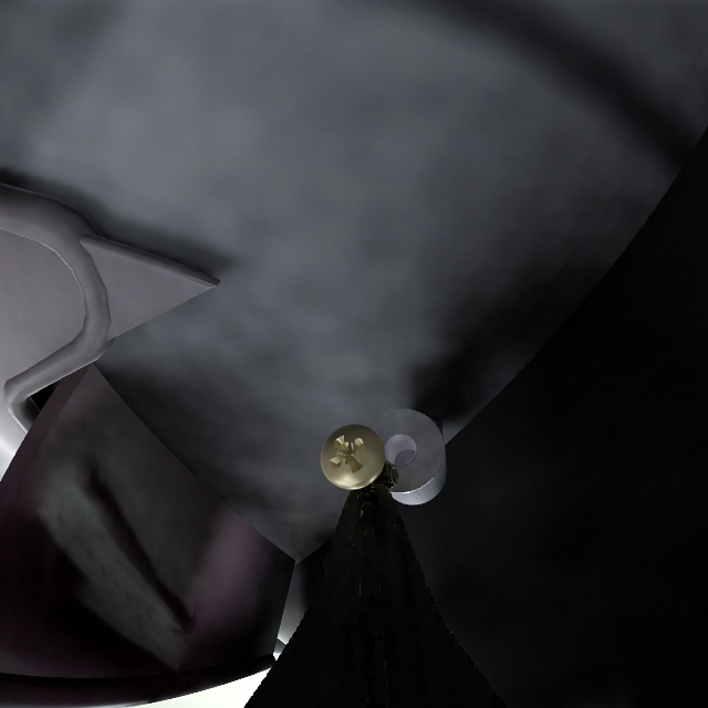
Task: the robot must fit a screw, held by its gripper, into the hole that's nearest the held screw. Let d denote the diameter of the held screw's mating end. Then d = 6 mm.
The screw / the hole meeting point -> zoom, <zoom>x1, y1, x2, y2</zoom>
<zoom>290, 360, 460, 530</zoom>
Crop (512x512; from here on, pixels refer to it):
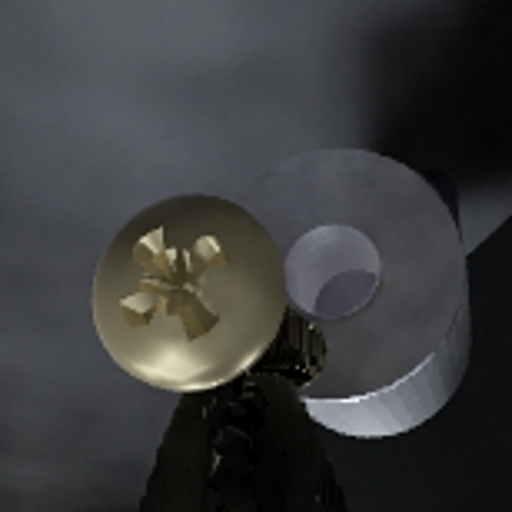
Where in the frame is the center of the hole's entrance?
[332, 270]
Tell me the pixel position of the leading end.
[290, 354]
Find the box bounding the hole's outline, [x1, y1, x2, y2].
[284, 224, 380, 318]
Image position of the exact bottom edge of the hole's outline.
[334, 318]
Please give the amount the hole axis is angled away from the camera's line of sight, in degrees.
15 degrees
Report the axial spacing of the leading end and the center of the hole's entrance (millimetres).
2.2 mm
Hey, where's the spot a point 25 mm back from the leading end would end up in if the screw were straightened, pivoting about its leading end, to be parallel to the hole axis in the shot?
[220, 287]
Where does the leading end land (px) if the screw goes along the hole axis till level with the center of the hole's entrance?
[295, 358]
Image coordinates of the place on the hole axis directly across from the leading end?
[328, 264]
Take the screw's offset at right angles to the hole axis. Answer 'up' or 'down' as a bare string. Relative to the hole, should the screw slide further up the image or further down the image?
up
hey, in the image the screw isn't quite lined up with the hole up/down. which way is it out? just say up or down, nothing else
down
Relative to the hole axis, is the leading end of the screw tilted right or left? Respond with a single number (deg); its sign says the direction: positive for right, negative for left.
5
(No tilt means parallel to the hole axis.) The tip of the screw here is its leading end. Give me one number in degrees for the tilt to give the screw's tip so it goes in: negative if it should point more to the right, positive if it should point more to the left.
+5°
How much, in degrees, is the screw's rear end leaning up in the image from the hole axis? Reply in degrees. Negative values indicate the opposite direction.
0
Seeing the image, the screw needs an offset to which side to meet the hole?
The right
